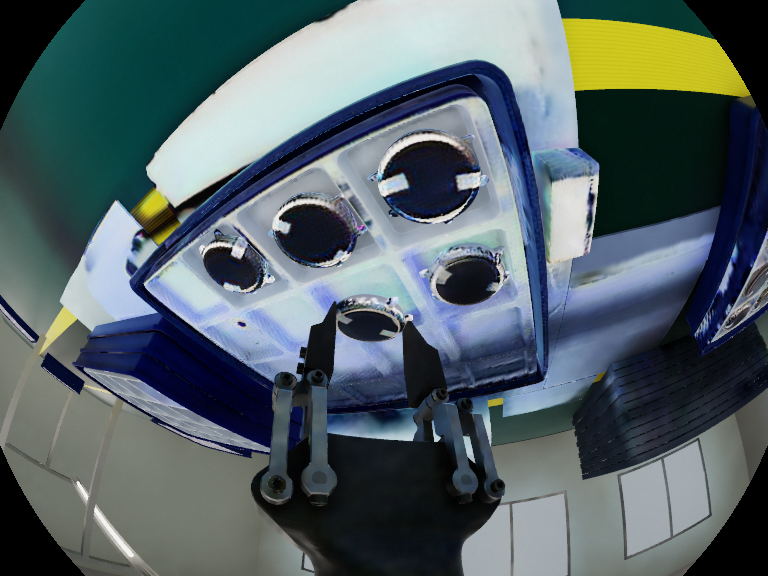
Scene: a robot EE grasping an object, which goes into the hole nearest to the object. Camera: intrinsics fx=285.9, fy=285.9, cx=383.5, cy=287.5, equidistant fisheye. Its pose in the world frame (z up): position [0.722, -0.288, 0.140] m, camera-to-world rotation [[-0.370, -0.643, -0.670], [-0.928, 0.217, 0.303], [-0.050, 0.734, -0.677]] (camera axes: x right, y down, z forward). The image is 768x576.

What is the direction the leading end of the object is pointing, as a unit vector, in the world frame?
[0.09, -0.02, -1.00]
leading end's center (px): (369, 311)
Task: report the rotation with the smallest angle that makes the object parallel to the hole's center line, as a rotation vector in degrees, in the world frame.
[1, 5, 0]
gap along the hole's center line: 2 mm
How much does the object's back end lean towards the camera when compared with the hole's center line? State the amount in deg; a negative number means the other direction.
-5
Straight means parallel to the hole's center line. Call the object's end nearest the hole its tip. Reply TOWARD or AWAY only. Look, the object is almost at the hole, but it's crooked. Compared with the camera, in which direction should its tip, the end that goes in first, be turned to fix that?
AWAY
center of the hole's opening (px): (368, 308)
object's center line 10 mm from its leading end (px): (368, 324)
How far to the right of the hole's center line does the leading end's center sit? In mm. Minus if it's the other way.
0
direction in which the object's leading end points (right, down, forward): [0.04, -0.79, 0.61]
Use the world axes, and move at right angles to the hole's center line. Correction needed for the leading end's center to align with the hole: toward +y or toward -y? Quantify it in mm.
0 mm
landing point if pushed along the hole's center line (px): (369, 308)
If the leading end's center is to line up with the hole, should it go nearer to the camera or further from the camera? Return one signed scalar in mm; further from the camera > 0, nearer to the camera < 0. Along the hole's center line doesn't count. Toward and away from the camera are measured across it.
0
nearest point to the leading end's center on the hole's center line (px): (368, 311)
